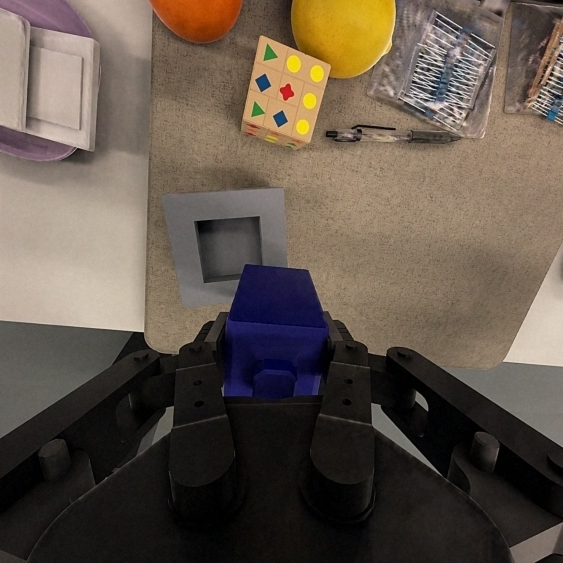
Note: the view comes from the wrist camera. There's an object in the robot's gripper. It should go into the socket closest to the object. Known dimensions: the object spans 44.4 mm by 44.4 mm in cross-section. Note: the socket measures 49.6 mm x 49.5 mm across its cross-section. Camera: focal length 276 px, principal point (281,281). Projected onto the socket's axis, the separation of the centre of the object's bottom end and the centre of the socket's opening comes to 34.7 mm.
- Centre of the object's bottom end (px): (274,295)
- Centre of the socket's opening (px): (231,250)
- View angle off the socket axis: 13°
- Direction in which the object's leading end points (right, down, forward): [-0.02, -0.36, 0.93]
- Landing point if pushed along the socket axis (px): (268,280)
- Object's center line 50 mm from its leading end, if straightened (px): (286,330)
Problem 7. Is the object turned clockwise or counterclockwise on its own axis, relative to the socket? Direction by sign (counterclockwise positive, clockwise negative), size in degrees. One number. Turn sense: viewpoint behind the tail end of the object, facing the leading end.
-9
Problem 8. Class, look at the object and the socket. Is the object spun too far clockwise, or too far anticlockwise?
clockwise
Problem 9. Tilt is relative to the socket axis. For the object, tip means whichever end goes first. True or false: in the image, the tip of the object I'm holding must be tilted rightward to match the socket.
False
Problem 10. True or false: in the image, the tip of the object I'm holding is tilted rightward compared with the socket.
True
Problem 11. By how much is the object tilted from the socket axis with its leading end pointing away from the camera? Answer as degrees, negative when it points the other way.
0
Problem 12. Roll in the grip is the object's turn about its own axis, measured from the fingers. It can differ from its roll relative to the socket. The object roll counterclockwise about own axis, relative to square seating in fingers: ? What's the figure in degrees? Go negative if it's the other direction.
-6
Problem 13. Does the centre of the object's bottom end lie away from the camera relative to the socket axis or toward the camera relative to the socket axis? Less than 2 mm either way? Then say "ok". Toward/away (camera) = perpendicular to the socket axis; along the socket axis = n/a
Away
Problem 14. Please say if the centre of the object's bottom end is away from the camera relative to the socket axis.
Yes
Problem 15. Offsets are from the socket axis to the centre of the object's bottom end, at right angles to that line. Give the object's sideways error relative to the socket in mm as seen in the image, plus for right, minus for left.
+24 mm
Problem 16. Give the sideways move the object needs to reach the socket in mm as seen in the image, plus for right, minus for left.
-24 mm
